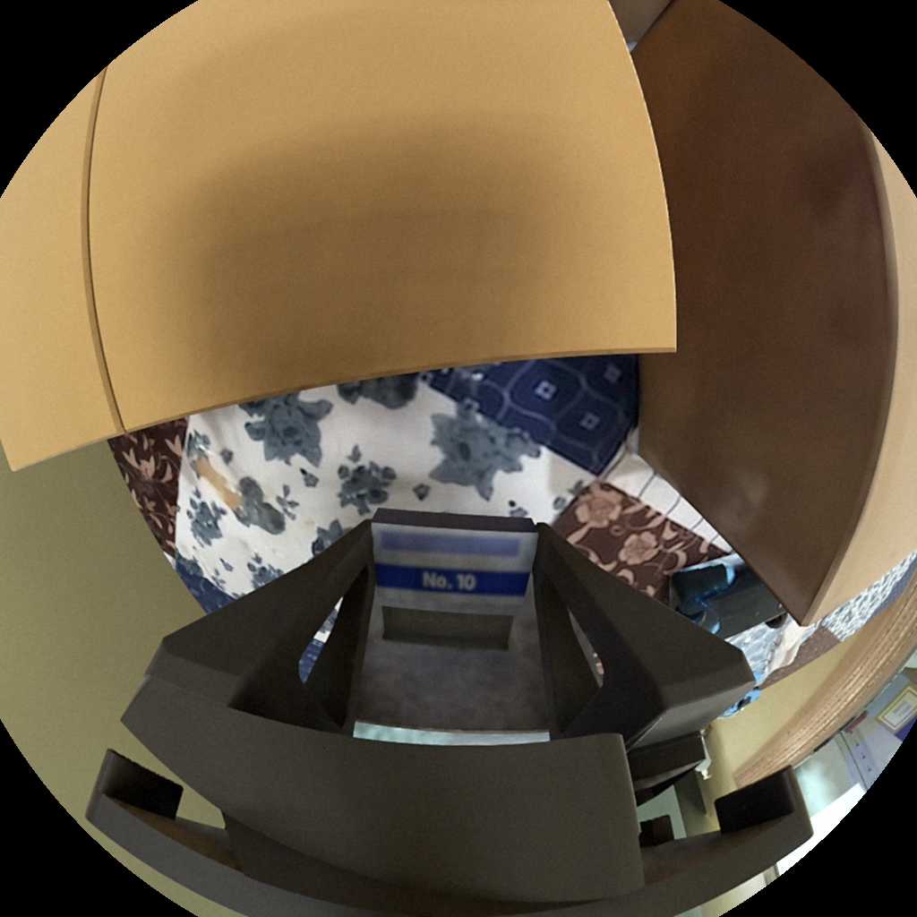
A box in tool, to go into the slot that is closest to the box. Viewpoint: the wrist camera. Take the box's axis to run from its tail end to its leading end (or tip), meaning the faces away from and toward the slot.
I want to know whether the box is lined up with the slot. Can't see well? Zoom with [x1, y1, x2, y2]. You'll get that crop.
[250, 450, 550, 750]
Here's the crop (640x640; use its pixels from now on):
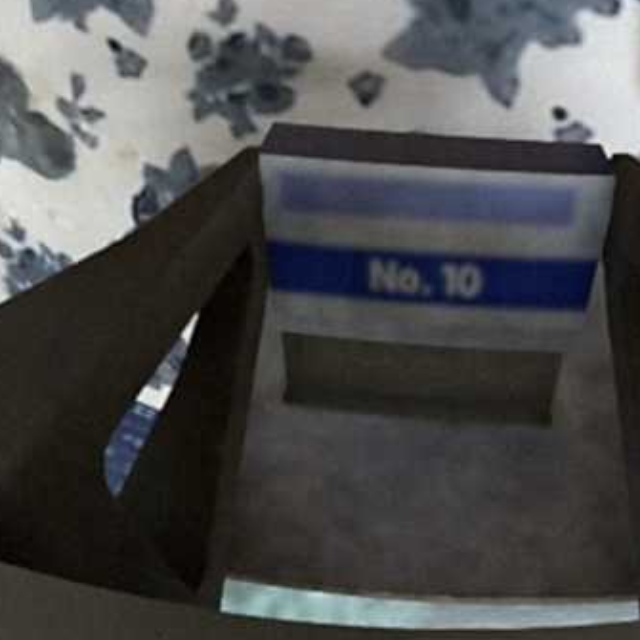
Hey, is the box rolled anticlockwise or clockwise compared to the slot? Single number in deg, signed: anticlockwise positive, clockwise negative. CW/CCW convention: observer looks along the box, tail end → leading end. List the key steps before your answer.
Across its leading end, its midline runs from (278, 291) to (577, 307)
Matched to the slot, that would run from (279, 289) to (577, 309)
So it's rolled about 1° anticlockwise
So: +1
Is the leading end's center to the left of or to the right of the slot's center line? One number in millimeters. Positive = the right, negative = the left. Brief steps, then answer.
Leading end at (428, 303), slot at (419, 380)
Gap along the axis ≈ 23.9 mm
Pushed straight in, it lands at (420, 391)
Its miss has a component of 1.6 px to the right
Scale that way ≈ 5.48 px/mm
Offset = 1.6 / 5.48 = 0.3 mm
So: +0.3
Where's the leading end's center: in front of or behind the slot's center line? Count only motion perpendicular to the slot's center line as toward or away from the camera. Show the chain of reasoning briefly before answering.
Leading end at (428, 303), slot at (419, 380)
Gap along the axis ≈ 23.9 mm
Pushed straight in, it lands at (420, 391)
Its miss has a component of 11.2 px toward the viewer
Scale that way ≈ 4.15 px/mm
Offset = 11.2 / 4.15 = 2.7 mm
So: in front
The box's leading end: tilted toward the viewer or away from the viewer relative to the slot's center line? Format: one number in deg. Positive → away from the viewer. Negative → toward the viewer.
-11
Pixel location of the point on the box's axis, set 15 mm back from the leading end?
(434, 223)
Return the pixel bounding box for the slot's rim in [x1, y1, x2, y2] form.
[262, 330, 572, 425]
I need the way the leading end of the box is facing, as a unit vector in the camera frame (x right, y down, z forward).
[-0.07, 0.97, 0.24]
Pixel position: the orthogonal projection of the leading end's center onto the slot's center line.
(427, 291)
